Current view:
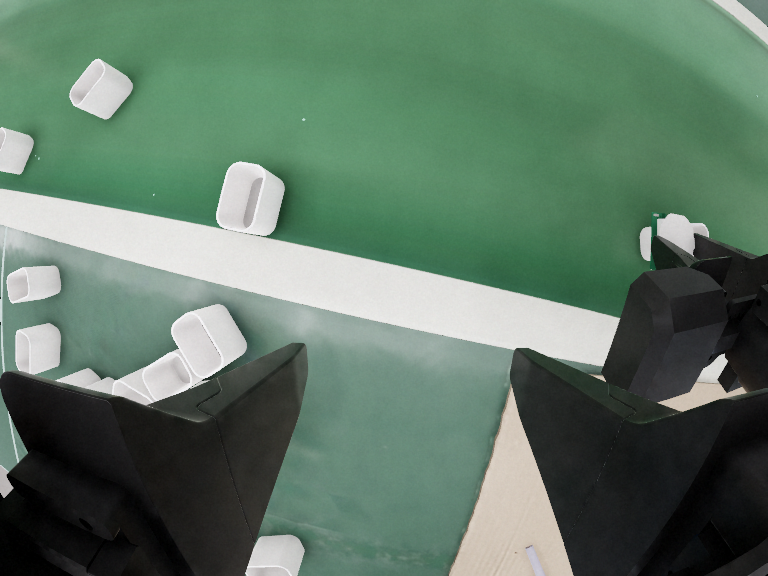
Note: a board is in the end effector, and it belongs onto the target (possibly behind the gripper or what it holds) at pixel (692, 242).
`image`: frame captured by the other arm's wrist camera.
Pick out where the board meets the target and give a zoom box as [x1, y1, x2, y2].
[570, 160, 740, 330]
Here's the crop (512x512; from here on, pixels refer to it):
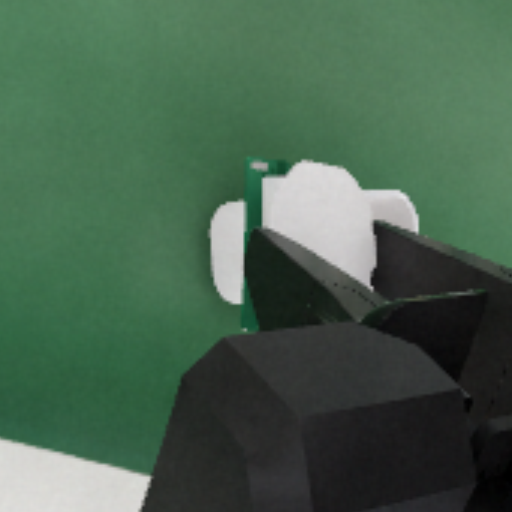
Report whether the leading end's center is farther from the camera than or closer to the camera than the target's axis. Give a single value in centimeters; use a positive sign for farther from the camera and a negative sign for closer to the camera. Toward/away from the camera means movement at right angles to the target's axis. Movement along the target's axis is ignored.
-2.85
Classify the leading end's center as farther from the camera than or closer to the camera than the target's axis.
closer
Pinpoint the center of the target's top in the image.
[368, 247]
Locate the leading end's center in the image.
[298, 249]
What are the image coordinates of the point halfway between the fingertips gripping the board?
[303, 246]
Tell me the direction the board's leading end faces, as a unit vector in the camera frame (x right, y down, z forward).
[0.01, -0.09, 1.00]
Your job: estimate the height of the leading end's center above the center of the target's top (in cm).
0.36 cm
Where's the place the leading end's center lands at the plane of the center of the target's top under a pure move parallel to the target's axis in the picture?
[289, 249]
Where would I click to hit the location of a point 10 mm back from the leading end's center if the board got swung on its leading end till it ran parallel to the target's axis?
[326, 248]
